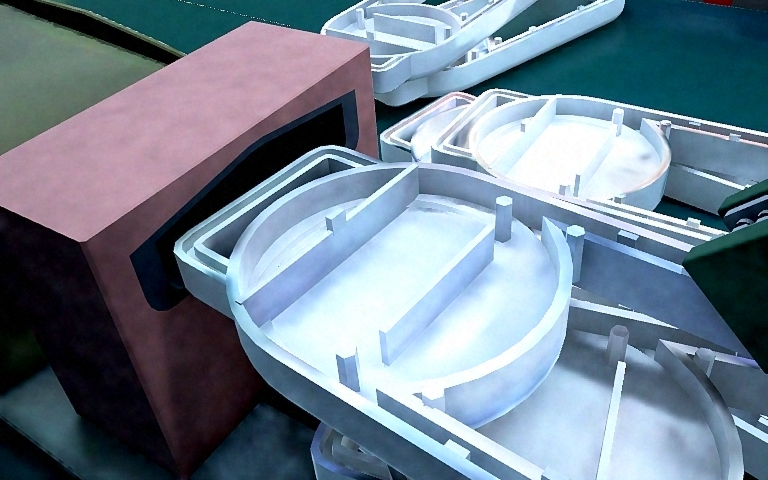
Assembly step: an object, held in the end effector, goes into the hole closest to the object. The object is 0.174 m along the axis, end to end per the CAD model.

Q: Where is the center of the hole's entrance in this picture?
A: [264, 184]
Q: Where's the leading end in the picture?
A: [255, 208]
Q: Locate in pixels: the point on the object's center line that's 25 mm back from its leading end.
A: [340, 248]
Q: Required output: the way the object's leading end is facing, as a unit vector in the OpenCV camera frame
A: [-0.78, -0.34, 0.52]
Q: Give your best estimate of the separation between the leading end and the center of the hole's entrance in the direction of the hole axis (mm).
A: 5.7
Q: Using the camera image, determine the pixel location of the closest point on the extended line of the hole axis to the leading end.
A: [283, 190]
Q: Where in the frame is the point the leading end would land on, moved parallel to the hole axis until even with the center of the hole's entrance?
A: [236, 201]
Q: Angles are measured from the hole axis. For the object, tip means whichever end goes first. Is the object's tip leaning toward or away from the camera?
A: It's leaning away from the camera.
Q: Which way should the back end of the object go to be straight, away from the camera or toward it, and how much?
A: Away from the camera, 4 degrees.
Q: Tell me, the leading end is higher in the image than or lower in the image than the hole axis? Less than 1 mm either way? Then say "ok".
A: lower
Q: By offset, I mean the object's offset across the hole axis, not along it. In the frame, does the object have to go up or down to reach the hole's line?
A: It has to go up in the frame.
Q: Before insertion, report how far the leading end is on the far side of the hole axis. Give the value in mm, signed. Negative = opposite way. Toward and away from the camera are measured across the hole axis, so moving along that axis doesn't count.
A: -7.5
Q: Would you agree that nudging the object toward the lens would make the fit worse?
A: Yes
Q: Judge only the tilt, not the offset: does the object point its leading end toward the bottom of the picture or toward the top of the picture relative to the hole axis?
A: up
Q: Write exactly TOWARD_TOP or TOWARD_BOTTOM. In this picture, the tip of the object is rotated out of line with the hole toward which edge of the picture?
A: TOWARD_TOP
